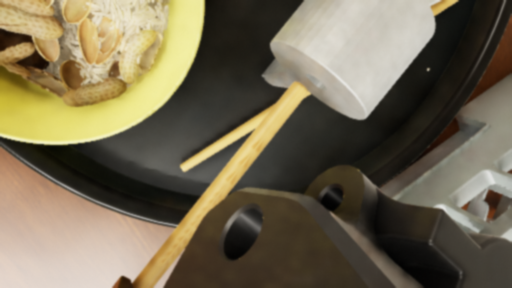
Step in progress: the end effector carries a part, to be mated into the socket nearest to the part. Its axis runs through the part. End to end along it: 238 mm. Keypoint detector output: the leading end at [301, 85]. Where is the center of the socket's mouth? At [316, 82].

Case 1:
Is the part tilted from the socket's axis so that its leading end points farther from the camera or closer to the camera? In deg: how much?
Farther, 1°
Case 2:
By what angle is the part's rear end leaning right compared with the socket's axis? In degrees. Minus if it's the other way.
0
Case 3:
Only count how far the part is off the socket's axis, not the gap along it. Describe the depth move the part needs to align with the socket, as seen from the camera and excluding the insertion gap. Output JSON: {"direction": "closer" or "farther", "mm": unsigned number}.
{"direction": "farther", "mm": 4.1}
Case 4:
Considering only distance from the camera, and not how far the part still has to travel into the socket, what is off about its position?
It is too close to the camera
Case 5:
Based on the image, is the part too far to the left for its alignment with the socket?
Yes
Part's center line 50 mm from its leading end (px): [222, 185]
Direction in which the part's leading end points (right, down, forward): [0.62, -0.78, 0.01]
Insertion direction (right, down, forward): [0.63, -0.78, 0.00]
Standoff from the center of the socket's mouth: 5.6 mm
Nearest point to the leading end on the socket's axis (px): [307, 93]
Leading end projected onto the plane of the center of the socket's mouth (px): [310, 74]
